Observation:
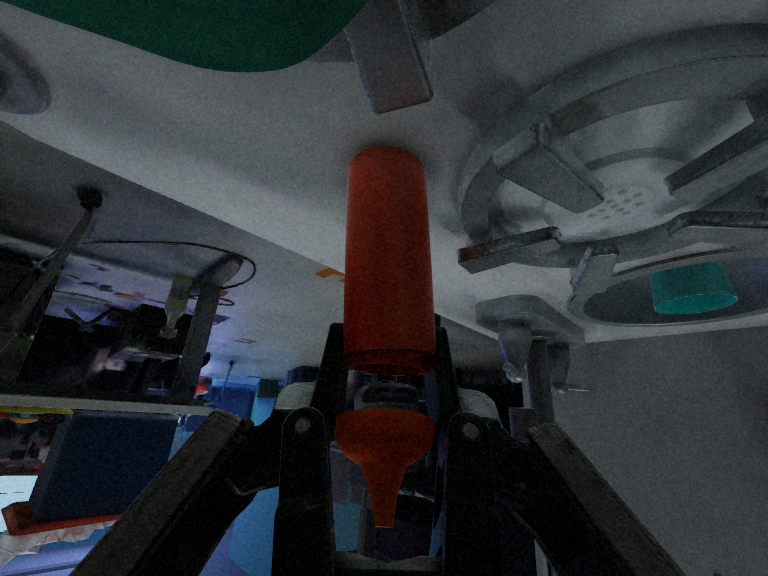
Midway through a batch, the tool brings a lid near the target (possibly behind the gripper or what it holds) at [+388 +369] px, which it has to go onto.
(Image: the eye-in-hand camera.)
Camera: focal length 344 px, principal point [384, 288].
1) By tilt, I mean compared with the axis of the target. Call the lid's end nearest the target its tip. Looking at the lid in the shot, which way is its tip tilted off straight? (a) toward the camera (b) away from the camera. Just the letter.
b

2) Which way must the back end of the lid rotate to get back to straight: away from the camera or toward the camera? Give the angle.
Away from the camera, 16°
